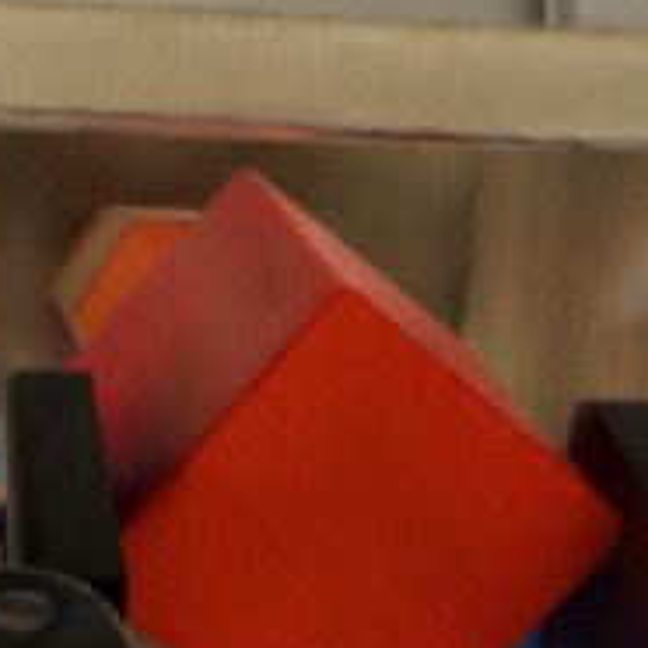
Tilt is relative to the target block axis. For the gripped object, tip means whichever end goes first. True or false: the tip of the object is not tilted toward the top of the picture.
False
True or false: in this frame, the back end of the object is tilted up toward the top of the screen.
False
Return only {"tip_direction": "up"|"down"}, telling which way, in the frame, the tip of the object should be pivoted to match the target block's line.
{"tip_direction": "down"}
